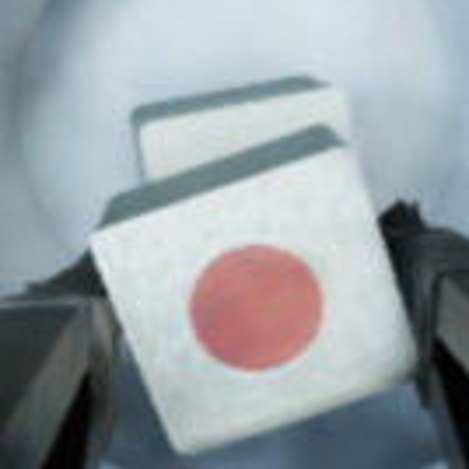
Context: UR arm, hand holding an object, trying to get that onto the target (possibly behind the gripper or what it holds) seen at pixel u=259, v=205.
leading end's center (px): [253, 263]
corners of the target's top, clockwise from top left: [136, 124], [345, 83], [372, 277], [174, 323]
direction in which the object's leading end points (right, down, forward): [-0.02, -0.16, 0.99]
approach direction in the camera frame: [-0.17, -0.16, 0.97]
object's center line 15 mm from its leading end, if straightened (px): [274, 293]
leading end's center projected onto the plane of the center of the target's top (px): [233, 236]
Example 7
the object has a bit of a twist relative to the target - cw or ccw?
ccw
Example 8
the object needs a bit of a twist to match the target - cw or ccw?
cw
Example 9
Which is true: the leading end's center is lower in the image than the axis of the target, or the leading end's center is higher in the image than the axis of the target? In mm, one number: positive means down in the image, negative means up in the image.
5.4
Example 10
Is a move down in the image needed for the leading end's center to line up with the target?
no
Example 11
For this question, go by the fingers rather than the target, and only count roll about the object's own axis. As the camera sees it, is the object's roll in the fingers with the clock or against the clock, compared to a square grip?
against the clock
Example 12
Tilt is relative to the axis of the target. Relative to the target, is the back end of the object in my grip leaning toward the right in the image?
No
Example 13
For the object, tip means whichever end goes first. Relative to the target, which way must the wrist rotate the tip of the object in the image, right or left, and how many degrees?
Left, 9 degrees
